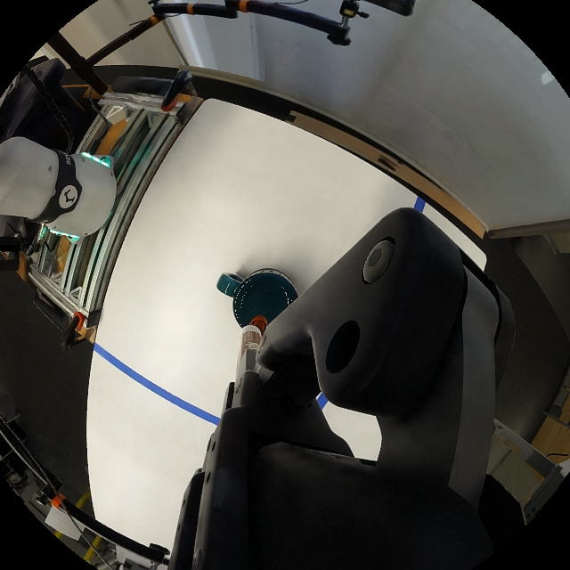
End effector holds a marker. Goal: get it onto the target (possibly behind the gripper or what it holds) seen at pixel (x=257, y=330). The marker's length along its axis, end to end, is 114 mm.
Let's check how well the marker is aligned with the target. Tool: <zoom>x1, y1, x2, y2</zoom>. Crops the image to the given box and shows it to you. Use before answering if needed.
<zoom>200, 270, 300, 370</zoom>
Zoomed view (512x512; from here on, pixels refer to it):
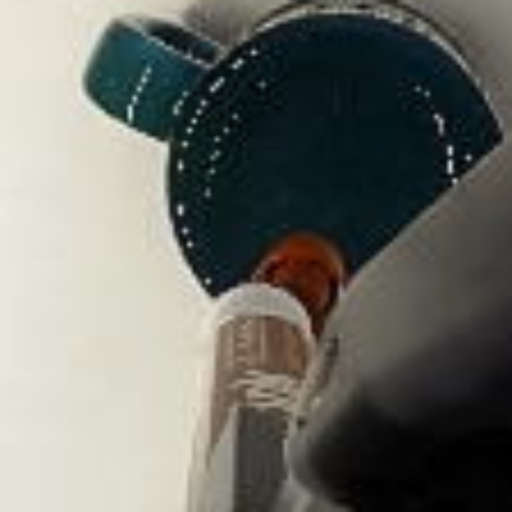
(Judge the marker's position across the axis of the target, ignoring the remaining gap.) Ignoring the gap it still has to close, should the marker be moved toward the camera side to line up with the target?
Yes
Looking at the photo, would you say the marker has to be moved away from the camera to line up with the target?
No
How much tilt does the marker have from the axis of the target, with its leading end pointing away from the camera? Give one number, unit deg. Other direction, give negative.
2
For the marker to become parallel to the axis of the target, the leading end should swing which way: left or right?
Right
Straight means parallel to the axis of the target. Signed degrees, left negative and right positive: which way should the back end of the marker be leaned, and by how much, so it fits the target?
-6°
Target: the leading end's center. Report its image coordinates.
(256, 336)
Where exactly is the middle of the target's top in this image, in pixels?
(294, 310)
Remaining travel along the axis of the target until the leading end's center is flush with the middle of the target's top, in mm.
Can't tell exactly from this far: about 7 to 29 mm. A closer look would help.
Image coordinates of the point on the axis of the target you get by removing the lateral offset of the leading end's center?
(290, 327)
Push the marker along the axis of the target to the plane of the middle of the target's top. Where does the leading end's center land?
(262, 319)
